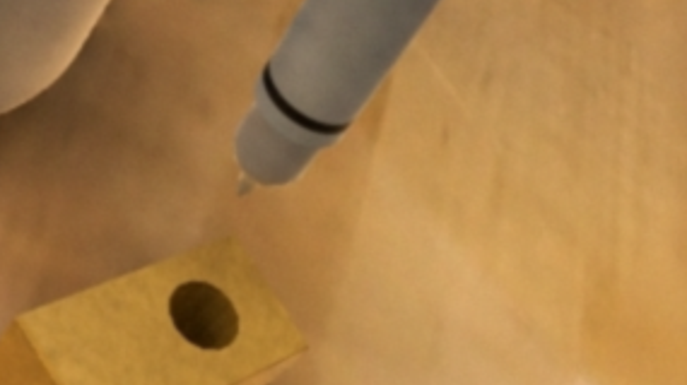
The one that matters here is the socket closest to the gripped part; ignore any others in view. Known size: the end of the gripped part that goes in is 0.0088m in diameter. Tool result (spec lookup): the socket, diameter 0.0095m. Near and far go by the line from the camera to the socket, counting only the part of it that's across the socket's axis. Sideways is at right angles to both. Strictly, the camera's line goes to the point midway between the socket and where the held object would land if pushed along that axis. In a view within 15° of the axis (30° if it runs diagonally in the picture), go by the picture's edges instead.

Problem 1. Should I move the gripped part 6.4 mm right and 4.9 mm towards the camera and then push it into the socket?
Not yet. Swing the gripped part's upper end 5° right, pivoting on its leading end. Then make that move, and guide it straight in.

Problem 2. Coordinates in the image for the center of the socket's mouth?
(204, 315)

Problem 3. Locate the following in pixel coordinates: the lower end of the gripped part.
(240, 193)

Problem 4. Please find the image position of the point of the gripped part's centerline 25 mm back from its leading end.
(346, 38)

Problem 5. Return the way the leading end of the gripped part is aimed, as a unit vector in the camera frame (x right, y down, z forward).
[-0.46, 0.50, 0.74]

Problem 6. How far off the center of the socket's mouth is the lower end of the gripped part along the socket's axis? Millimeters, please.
13.9 mm

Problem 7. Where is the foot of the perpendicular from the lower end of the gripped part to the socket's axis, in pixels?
(261, 256)
